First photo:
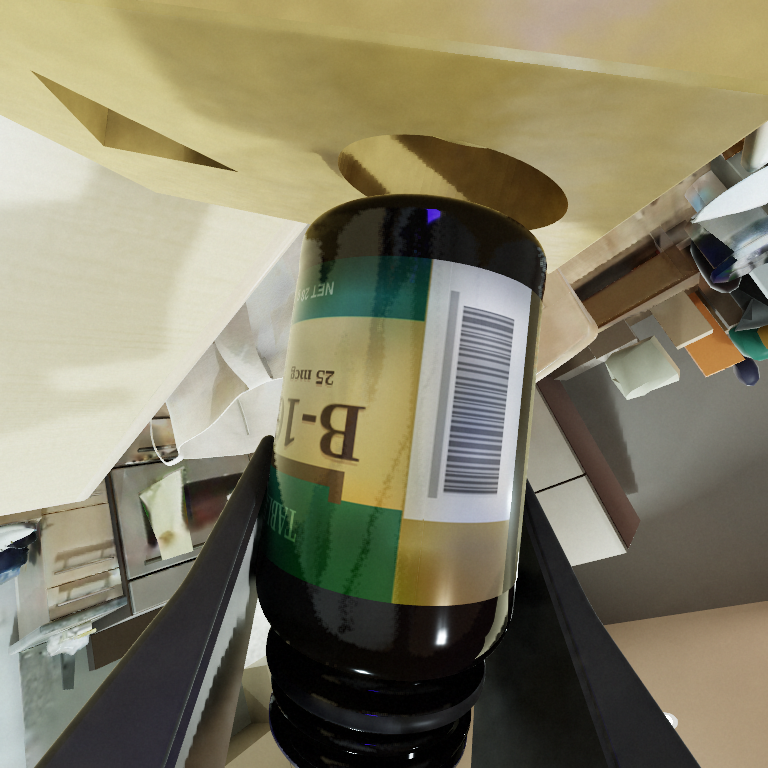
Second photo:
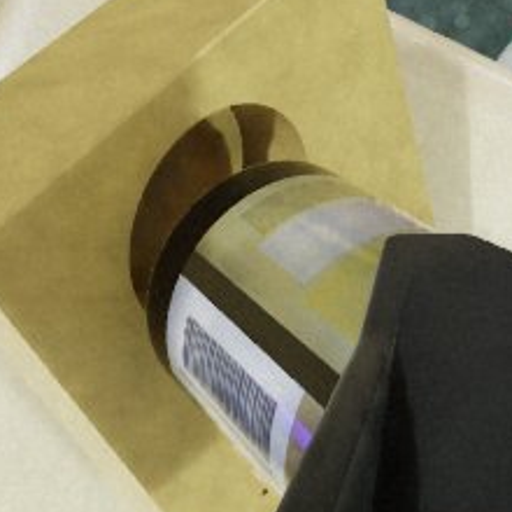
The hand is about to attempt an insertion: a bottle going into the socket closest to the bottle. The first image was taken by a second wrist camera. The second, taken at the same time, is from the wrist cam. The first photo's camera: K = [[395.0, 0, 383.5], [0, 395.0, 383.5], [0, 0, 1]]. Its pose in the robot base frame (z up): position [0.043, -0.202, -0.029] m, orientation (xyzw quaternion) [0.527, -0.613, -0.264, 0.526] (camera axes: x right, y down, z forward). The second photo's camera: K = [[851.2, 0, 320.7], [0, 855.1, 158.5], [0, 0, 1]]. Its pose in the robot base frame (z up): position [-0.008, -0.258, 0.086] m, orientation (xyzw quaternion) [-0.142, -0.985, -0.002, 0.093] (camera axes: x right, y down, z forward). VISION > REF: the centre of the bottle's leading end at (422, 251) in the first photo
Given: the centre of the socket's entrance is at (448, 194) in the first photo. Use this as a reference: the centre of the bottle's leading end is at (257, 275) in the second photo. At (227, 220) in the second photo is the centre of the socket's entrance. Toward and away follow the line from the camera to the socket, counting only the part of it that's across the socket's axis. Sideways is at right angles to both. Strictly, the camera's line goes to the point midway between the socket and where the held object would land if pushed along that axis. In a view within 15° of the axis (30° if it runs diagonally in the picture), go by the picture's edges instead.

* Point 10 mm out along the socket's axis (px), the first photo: (436, 242)
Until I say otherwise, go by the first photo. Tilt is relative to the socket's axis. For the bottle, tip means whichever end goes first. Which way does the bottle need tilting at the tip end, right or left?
Right
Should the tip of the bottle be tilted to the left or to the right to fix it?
The tip should be tilted to the right.
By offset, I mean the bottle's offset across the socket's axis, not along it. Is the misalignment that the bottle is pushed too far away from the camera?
No
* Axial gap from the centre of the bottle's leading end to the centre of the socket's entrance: 13.9 mm
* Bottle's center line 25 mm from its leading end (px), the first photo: (408, 373)
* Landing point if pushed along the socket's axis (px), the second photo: (207, 248)
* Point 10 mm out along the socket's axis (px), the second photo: (263, 237)
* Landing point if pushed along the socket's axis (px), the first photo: (439, 180)
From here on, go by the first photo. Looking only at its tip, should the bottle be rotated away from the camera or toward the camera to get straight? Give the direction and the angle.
Toward the camera, 13°
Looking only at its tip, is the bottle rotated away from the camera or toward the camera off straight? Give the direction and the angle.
Away from the camera, 13°
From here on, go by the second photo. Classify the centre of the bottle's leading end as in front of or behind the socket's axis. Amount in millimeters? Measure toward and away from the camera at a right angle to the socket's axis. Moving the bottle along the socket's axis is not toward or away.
In front, 1.5 mm
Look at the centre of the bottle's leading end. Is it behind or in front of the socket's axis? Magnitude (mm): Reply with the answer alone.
In front, 1.5 mm
